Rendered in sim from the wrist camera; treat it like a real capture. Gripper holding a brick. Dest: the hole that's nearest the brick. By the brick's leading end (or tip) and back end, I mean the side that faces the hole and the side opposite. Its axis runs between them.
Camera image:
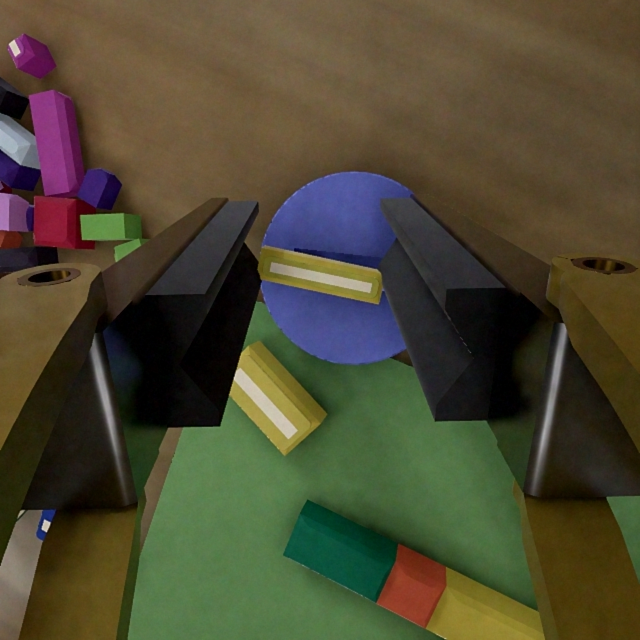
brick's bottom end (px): [320, 272]
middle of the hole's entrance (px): [349, 270]
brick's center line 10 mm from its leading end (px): [321, 276]
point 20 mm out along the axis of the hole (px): [335, 272]
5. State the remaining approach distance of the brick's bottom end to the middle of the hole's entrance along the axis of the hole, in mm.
Hard to tell when looking along the axis: probably 0 to 9 mm. A side view would help.
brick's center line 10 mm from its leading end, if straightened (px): [311, 273]
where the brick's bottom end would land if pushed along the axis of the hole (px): [324, 271]
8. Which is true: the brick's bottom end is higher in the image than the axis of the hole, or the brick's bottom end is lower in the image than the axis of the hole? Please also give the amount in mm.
lower, 0.4 mm
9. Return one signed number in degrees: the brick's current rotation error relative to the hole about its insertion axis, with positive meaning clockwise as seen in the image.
6
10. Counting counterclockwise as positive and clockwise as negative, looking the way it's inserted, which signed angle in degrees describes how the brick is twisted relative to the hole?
-6°
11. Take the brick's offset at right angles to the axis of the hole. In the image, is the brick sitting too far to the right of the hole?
No
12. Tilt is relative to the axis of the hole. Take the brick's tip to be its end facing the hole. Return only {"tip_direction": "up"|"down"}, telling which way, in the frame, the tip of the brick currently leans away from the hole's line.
{"tip_direction": "up"}
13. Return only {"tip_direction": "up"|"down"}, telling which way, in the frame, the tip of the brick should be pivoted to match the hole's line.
{"tip_direction": "down"}
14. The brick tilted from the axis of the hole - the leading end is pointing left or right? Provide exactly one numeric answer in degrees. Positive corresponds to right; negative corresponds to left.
-14
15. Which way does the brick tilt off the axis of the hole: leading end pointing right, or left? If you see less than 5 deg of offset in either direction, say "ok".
left
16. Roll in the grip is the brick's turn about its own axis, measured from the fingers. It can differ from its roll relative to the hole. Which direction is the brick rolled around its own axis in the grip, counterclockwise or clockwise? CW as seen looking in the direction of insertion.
clockwise
